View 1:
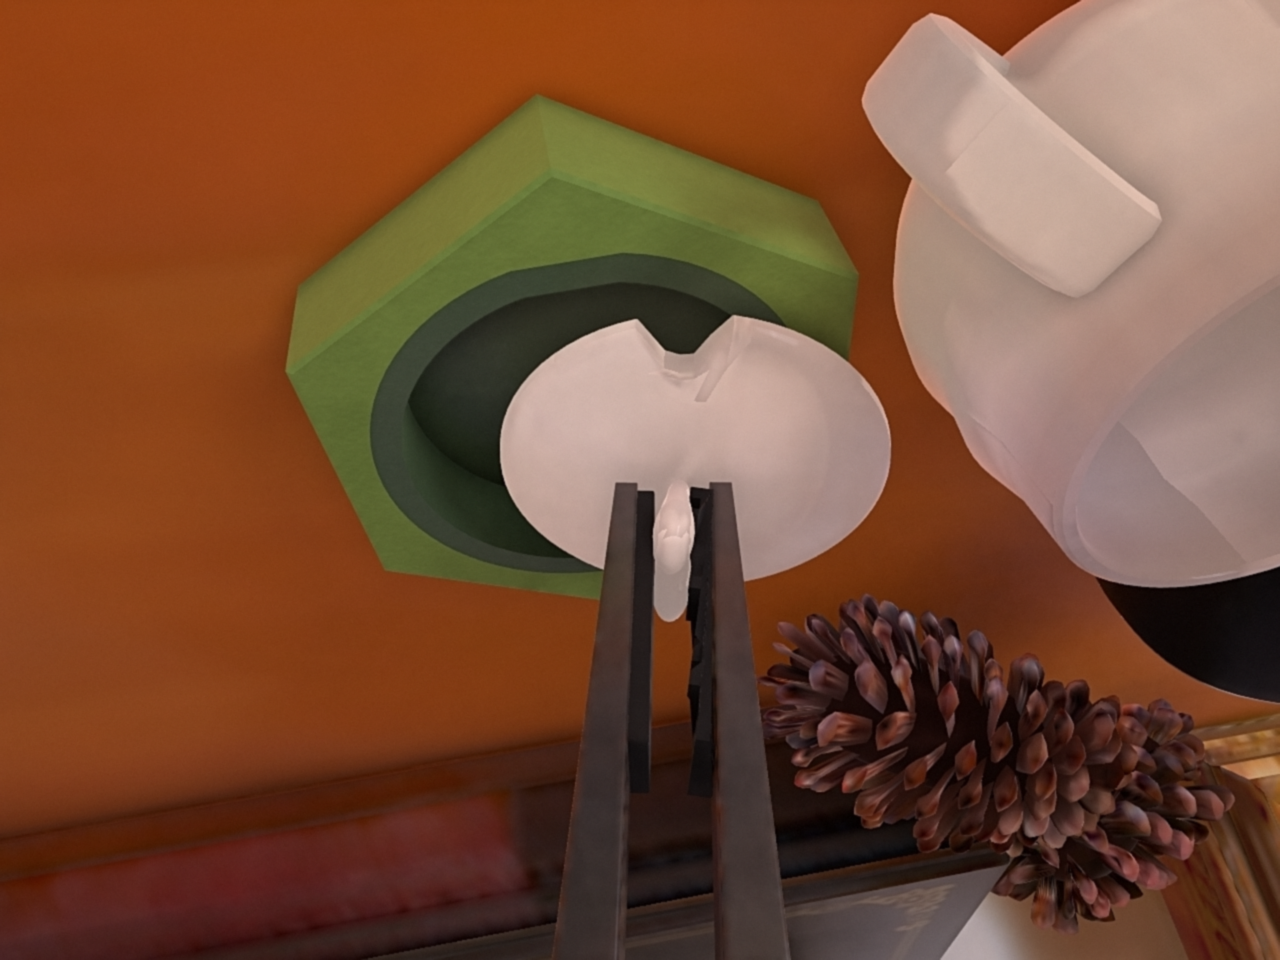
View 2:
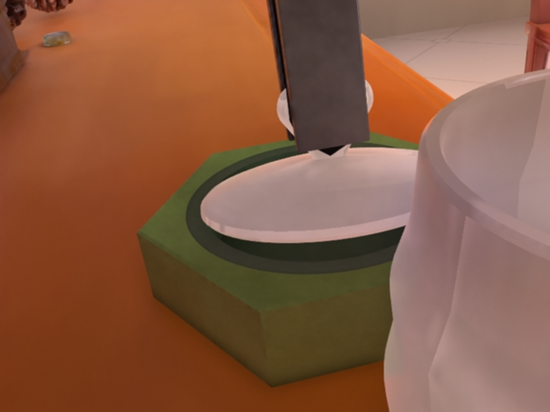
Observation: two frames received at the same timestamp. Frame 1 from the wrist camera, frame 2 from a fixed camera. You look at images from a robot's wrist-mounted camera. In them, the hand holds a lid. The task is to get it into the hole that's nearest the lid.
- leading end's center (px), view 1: (692, 462)
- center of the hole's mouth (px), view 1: (596, 440)
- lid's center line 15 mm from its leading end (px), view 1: (692, 521)
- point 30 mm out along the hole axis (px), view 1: (618, 557)
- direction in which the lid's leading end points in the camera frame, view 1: [0.04, -0.75, 0.66]
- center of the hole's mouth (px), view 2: (319, 194)
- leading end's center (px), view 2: (330, 194)
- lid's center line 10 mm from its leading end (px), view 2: (325, 161)
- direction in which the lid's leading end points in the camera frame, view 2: [0.15, 0.94, 0.29]
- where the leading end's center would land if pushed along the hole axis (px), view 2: (332, 221)
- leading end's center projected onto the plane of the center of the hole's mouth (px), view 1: (683, 429)
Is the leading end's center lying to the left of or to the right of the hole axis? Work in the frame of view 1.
right
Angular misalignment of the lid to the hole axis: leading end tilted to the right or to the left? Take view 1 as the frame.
right
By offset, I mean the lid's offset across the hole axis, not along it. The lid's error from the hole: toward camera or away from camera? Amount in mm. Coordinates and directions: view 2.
Toward camera, 18 mm.
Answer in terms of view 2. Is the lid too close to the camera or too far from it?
Too close
